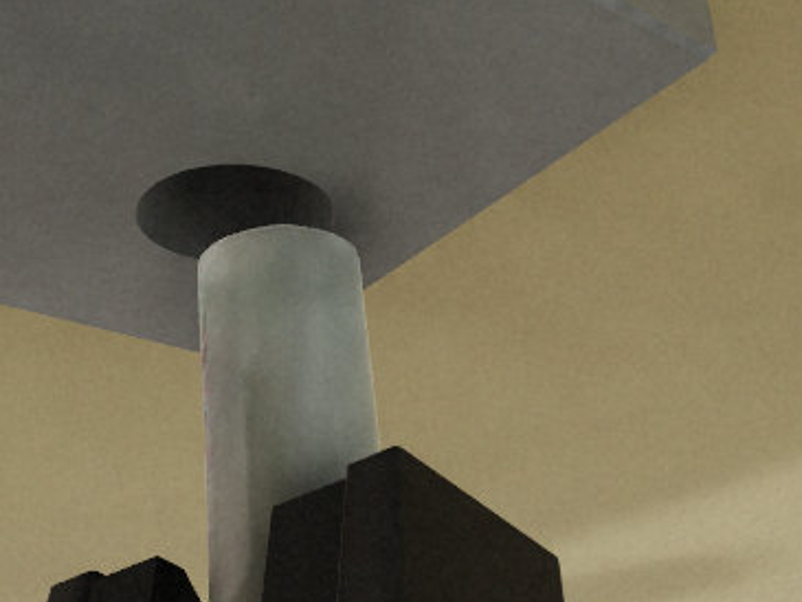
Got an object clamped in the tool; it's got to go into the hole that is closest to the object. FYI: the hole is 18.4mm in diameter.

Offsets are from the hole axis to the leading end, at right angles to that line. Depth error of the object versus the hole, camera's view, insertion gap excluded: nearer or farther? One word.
farther

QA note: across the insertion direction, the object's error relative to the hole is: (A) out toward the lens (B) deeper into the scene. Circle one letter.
B

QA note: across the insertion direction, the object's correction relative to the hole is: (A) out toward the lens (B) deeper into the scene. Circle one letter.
A

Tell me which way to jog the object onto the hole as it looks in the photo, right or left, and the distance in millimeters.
Left, 4.0 millimeters

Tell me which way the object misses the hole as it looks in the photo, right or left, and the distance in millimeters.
Right, 4.0 millimeters

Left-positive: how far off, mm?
-4.0 mm

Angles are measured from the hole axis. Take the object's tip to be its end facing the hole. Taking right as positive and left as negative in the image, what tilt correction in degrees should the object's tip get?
4°
